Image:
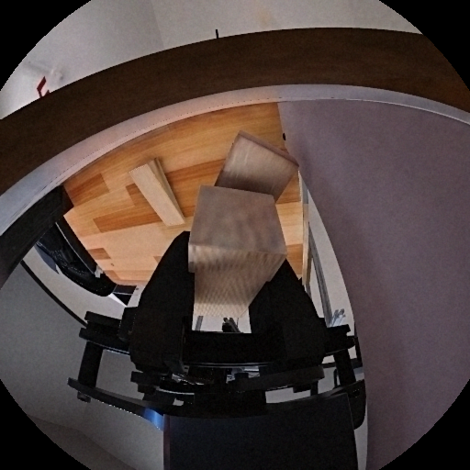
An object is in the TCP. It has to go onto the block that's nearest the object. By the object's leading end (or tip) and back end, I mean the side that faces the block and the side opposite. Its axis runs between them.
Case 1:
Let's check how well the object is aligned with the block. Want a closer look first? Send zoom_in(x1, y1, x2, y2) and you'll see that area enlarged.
zoom_in(90, 90, 370, 370)
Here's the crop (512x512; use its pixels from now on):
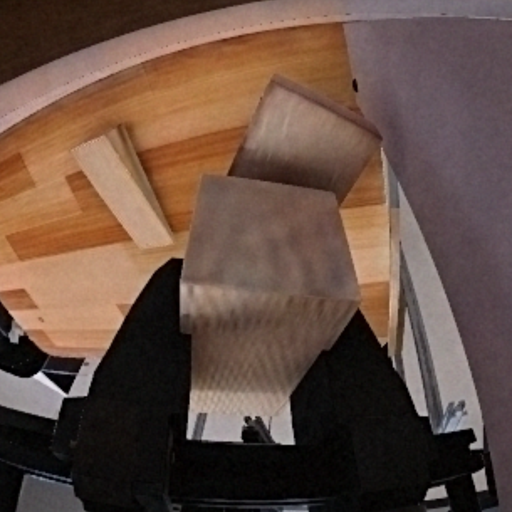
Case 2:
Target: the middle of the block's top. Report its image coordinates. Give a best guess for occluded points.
[249, 253]
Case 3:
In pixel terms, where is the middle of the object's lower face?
[247, 274]
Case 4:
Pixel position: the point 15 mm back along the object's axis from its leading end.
[247, 322]
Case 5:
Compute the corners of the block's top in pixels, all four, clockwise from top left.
[268, 79], [385, 139], [240, 352], [167, 324]
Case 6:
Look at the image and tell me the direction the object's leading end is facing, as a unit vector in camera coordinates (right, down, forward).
[-0.02, -0.74, 0.67]
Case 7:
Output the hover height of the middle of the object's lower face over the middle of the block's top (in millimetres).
7.1 mm
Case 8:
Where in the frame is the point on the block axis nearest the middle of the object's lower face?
[245, 269]
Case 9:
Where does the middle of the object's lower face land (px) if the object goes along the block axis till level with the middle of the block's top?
[251, 258]
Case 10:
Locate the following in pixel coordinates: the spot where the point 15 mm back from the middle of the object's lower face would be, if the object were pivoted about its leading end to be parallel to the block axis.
[238, 315]
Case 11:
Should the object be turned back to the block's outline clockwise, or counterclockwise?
clockwise
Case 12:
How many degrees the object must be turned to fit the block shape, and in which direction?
13° clockwise
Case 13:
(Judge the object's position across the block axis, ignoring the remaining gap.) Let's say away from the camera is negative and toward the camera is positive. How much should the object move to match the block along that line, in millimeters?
+1.6 mm
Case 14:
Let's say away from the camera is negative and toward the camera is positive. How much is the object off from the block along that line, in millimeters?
-1.6 mm
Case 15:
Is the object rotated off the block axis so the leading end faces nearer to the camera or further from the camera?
Nearer
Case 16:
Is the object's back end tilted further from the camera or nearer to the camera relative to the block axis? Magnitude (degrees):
Further, 7°
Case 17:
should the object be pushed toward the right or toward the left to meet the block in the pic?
toward the left
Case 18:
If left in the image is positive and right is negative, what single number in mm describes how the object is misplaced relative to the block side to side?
-0.9 mm
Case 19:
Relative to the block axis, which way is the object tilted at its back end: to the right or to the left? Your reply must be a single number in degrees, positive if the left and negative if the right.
-10
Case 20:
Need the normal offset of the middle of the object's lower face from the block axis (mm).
1.8 mm
